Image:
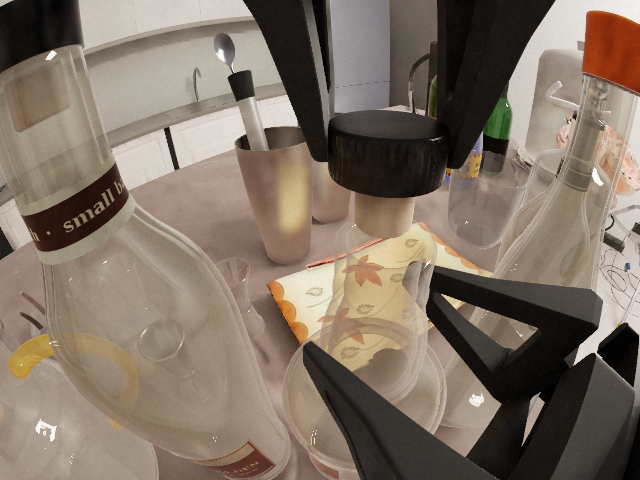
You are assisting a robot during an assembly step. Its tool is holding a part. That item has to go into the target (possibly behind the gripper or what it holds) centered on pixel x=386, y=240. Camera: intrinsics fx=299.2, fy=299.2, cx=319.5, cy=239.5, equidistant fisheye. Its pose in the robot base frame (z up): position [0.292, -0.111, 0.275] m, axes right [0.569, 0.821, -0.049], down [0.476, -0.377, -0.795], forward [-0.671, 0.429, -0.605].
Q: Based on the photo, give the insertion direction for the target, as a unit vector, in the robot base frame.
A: [0.00, 0.00, -1.00]
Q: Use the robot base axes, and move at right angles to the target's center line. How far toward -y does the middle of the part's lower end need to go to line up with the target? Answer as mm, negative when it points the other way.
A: -2.4
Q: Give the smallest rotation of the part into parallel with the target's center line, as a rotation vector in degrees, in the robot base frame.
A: [0, 1, 0]
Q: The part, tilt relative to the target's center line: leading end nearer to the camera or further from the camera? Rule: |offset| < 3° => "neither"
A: neither
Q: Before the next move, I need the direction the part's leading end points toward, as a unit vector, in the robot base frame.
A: [0.01, 0.00, -1.00]
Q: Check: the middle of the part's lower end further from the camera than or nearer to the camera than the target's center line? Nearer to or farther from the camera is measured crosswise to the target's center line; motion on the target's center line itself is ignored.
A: nearer
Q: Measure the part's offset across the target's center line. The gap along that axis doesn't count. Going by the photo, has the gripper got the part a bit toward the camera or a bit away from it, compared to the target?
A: A bit toward the camera, 1.9 mm.
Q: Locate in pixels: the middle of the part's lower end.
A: [382, 223]
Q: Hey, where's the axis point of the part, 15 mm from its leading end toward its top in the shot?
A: [386, 171]
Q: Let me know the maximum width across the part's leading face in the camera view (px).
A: 57 px
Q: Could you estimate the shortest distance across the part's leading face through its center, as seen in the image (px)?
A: 32 px
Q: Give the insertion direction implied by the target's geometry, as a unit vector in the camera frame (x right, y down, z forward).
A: [0.05, 0.79, 0.61]
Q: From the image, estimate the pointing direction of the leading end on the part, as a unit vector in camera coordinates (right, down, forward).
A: [0.05, 0.80, 0.60]
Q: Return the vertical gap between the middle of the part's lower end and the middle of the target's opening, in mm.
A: 6.9 mm
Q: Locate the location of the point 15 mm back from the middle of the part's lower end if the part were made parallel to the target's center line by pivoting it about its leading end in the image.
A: [386, 171]
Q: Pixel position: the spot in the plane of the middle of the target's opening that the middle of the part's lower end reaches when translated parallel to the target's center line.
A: [381, 243]
